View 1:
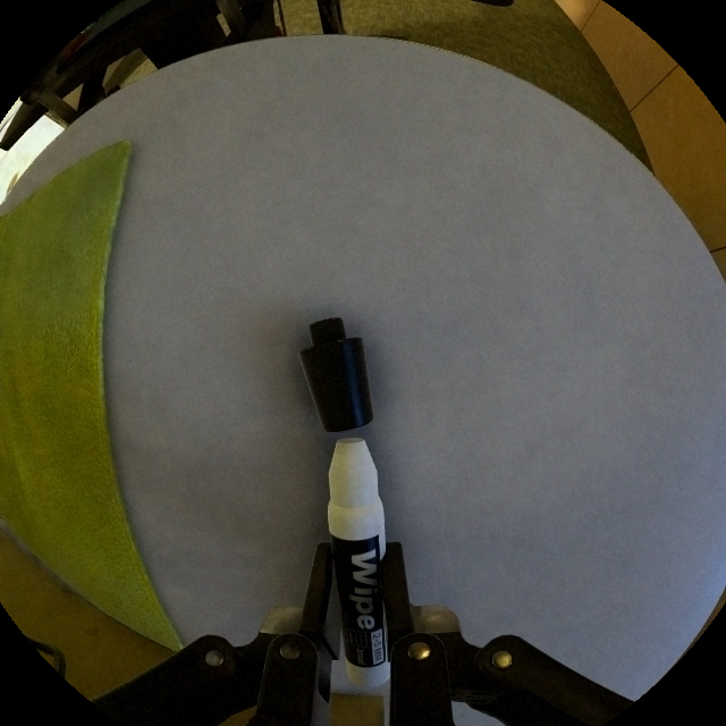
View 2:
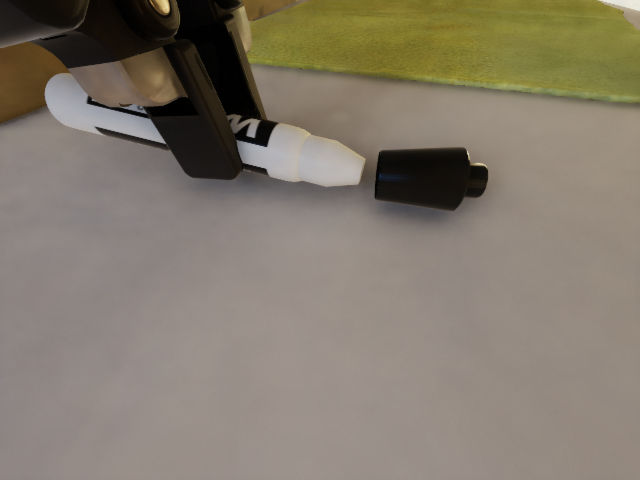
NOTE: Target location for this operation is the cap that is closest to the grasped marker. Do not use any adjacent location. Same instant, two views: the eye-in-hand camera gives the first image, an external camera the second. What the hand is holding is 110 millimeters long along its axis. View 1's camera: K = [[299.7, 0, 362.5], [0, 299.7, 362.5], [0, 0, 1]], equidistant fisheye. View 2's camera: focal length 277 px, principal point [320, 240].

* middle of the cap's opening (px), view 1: [348, 422]
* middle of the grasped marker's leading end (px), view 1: [350, 440]
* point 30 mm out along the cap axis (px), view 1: [370, 510]
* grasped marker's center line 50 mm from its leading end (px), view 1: [360, 579]
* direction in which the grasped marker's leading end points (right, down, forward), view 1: [-0.06, -1.00, 0.06]
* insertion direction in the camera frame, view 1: [-0.22, -0.97, -0.04]
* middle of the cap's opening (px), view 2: [378, 175]
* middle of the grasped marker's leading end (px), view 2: [361, 171]
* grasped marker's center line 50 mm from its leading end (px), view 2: [218, 136]
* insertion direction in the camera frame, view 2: [0.99, 0.09, -0.12]
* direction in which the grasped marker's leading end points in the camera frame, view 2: [0.95, 0.27, -0.14]
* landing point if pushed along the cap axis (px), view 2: [378, 172]
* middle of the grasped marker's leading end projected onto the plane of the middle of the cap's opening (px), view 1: [346, 423]
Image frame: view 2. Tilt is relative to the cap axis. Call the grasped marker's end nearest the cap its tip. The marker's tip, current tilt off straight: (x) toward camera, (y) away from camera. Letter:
x
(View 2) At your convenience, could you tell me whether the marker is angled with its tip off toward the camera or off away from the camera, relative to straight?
Toward
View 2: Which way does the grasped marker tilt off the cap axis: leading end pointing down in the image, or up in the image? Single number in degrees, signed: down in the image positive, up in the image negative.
10
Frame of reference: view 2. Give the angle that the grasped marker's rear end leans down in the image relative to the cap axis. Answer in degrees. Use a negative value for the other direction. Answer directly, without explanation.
-10
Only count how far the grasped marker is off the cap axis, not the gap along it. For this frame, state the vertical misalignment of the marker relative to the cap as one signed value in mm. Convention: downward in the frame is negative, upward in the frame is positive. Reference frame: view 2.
+1 mm
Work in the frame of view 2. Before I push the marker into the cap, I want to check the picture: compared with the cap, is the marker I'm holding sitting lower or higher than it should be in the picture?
higher
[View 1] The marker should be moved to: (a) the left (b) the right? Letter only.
b
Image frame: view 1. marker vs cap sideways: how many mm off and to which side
1 mm, left
